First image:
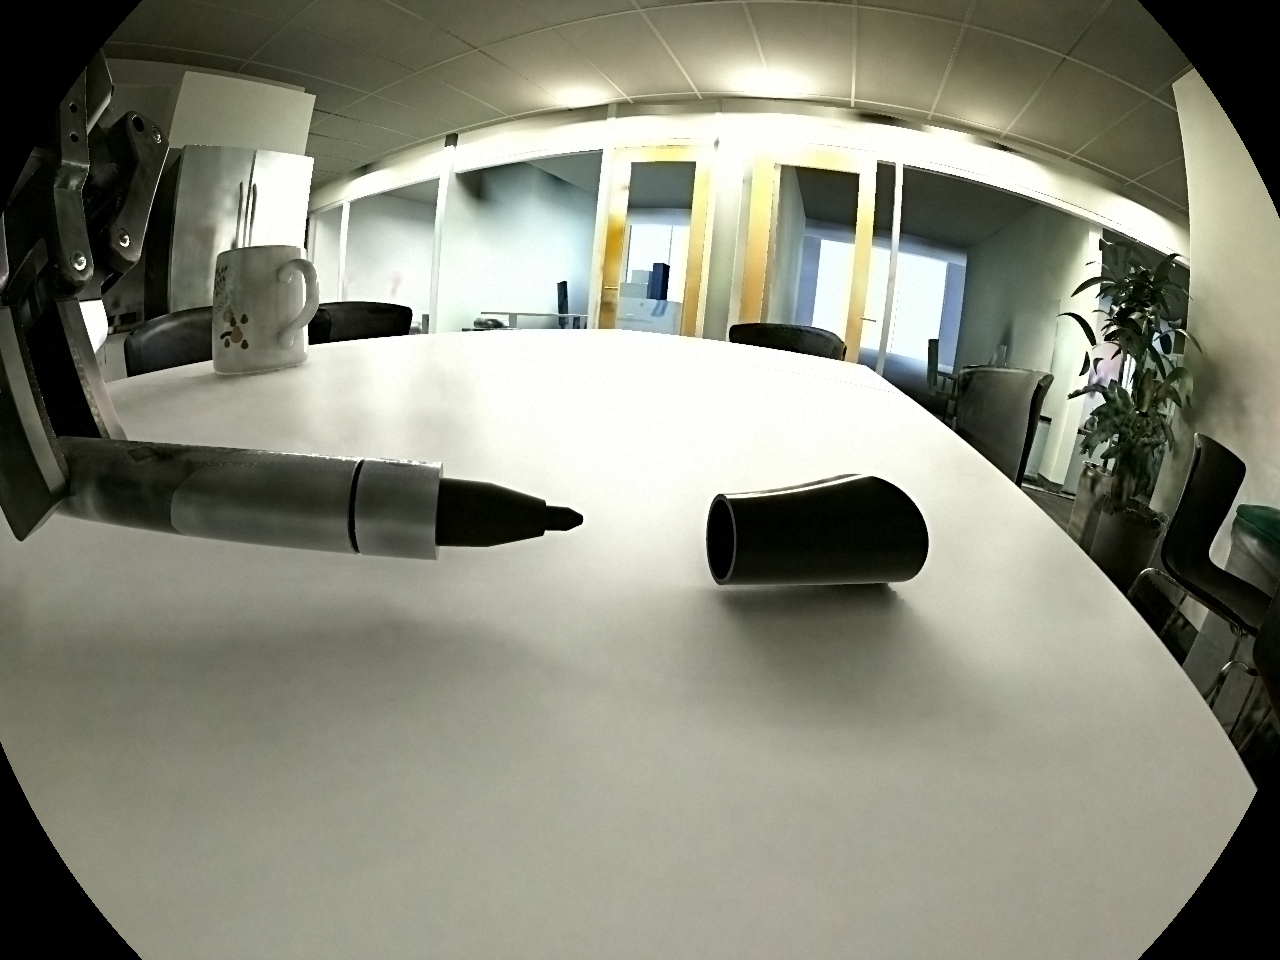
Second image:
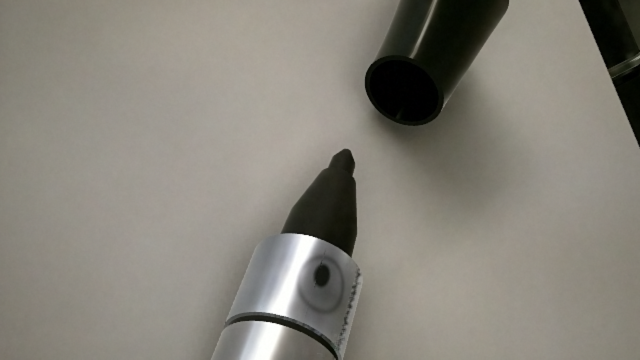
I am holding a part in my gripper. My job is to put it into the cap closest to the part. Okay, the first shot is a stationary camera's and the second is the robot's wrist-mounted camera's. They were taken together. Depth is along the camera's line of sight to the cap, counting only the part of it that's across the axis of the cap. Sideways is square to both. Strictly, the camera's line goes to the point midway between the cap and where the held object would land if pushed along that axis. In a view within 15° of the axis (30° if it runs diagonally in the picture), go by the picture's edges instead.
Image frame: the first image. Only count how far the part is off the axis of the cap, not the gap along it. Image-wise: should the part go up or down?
Down

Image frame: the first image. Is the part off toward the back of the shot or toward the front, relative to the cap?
Toward the back

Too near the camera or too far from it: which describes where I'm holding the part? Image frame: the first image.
Too far from it.

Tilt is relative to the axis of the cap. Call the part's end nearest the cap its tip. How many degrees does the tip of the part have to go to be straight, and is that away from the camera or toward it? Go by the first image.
11°, toward the camera

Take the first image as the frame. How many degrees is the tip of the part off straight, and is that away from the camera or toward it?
11°, away from the camera

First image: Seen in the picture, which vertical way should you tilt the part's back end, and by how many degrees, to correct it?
Down, 2°

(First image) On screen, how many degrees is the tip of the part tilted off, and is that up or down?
2°, down
